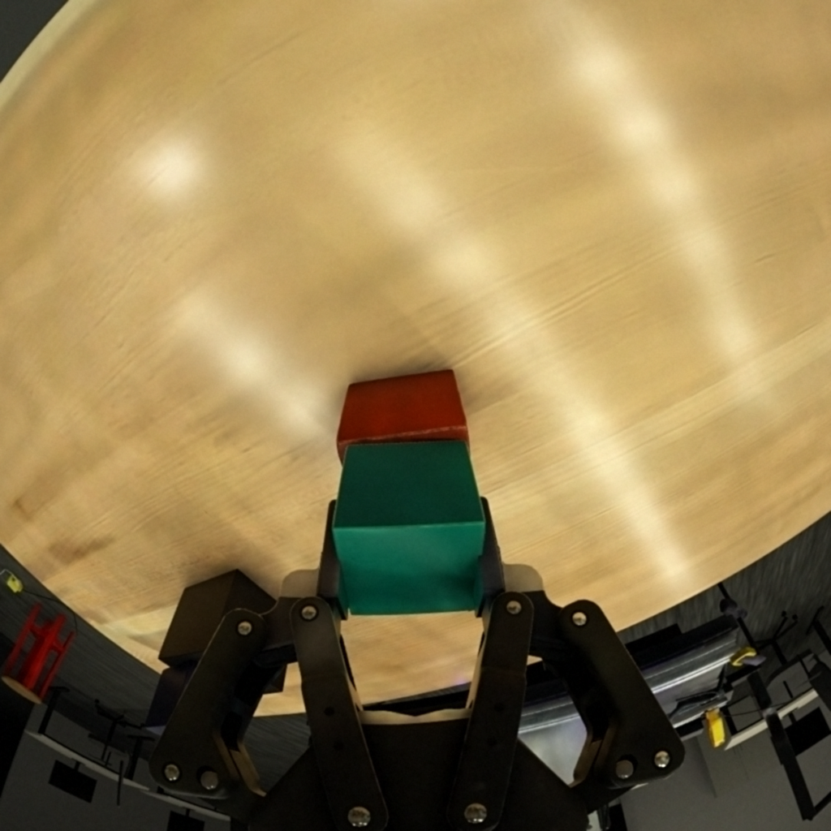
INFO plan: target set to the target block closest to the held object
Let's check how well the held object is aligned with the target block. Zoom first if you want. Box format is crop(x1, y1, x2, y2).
crop(250, 350, 510, 610)
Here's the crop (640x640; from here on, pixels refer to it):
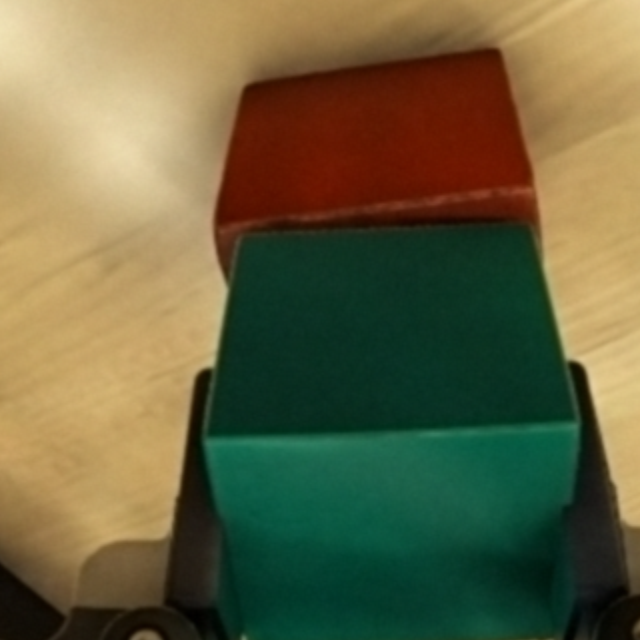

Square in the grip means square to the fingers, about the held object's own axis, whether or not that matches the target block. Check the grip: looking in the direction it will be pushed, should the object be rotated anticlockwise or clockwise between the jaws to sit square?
It should be rotated clockwise between the jaws.

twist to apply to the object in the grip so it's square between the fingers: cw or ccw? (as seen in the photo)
cw

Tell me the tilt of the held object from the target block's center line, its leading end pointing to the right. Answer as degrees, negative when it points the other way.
-0.3

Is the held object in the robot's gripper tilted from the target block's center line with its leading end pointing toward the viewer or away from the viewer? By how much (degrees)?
Away, 1.5°

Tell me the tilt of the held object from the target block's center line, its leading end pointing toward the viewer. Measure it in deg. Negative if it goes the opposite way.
-1.5

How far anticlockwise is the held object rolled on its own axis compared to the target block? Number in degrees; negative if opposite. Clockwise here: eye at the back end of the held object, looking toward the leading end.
-6.3

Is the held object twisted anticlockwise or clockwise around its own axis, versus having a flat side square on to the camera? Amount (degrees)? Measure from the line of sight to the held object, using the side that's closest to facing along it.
Anticlockwise, 1.1°
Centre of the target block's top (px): [394, 335]
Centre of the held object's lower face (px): [392, 344]
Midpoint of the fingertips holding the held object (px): [392, 395]
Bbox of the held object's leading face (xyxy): [235, 218, 536, 449]
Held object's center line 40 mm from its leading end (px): [398, 533]
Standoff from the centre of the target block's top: 3 mm
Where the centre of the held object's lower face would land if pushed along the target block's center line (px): [392, 334]
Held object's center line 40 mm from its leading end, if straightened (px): [396, 538]
